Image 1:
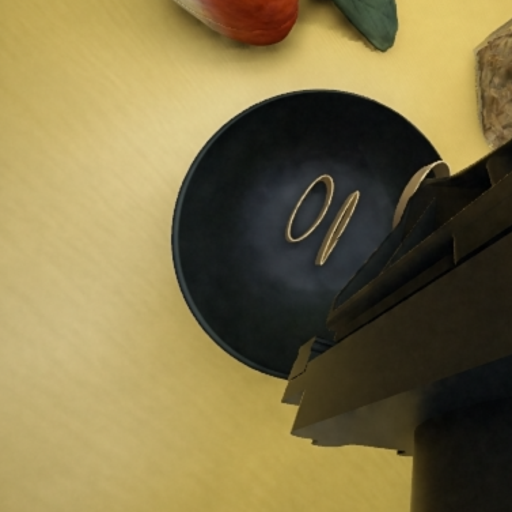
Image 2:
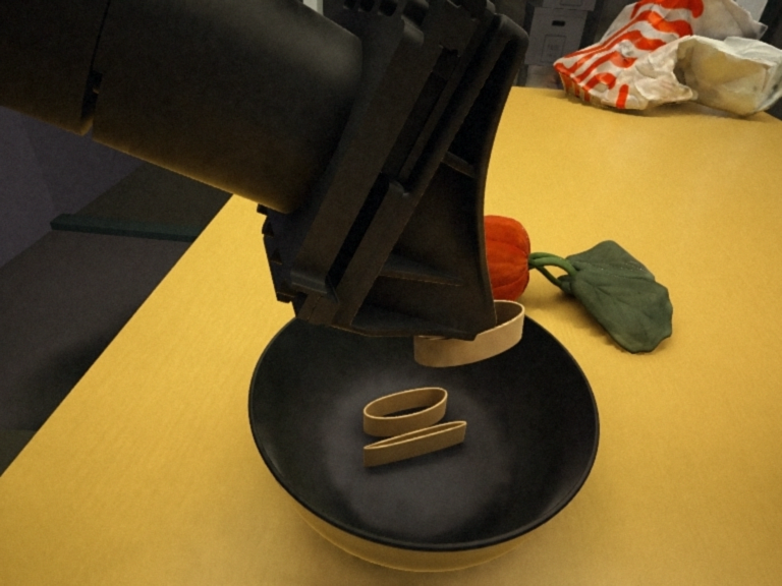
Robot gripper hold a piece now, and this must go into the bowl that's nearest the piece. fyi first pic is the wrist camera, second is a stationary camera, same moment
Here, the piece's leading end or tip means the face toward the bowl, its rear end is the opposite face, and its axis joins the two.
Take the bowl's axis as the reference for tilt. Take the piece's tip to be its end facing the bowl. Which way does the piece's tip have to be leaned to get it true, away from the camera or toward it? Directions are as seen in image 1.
Toward

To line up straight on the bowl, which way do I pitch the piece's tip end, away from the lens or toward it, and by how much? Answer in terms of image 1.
Toward the lens, 6°

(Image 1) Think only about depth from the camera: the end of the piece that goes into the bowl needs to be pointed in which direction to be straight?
Toward the camera

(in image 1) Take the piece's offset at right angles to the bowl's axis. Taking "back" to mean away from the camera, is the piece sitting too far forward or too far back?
too far back

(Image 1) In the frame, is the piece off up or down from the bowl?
up

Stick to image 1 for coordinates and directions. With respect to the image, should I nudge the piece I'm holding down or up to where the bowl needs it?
down
